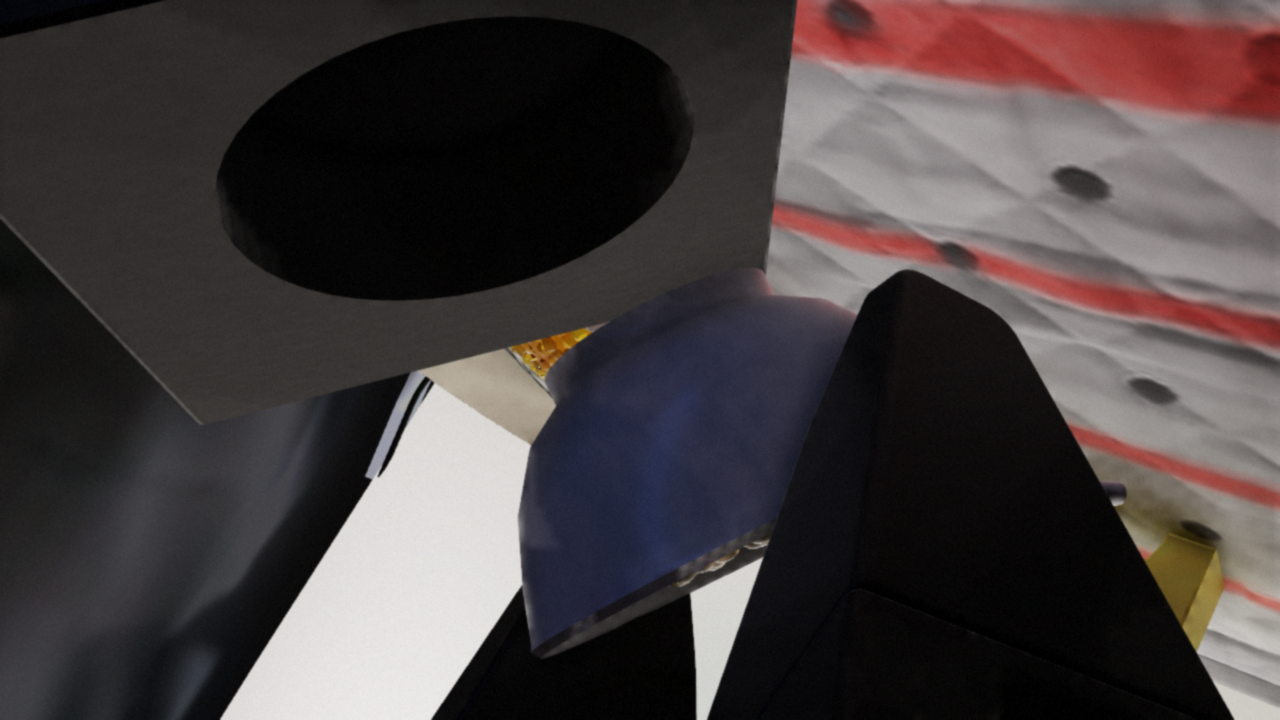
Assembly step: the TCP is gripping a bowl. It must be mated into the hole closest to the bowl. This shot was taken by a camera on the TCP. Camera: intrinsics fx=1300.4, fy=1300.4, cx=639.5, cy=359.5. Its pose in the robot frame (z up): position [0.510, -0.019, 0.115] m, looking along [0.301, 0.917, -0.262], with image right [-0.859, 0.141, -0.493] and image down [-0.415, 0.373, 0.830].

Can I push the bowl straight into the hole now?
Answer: Not yet. Swing the bowl's back end 11 degrees left and 11 degrees to the near side, pivoting on its leading end. Shift the bowl 0.0124 m left and 0.0033 m to the near side. Then guide it straight in.

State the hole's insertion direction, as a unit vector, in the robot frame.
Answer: [0.71, 0.00, -0.71]

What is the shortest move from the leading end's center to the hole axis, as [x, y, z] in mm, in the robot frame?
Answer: [8.6, -4.2, 8.6]

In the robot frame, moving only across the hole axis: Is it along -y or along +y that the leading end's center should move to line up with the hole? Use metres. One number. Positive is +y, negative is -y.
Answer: -0.0042

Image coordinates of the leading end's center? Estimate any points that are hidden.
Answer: (655,330)

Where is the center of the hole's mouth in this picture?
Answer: (464,179)

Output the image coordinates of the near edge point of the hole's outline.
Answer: (408,30)

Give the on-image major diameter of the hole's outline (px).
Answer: 486 px

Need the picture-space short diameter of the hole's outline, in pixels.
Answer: 269 px

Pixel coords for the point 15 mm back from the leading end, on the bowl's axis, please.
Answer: (735,489)

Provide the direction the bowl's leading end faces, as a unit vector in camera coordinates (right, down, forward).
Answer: [-0.44, -0.88, 0.20]

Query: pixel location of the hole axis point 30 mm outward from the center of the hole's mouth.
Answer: (542,497)

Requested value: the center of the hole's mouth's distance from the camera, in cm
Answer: 11.5 cm

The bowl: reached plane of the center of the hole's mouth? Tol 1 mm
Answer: no

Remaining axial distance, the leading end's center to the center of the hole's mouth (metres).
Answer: 0.0172 m

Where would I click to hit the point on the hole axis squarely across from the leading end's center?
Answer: (506,353)

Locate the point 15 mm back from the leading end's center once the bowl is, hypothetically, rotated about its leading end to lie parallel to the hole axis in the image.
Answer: (704,493)

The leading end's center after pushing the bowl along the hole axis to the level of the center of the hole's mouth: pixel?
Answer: (605,162)
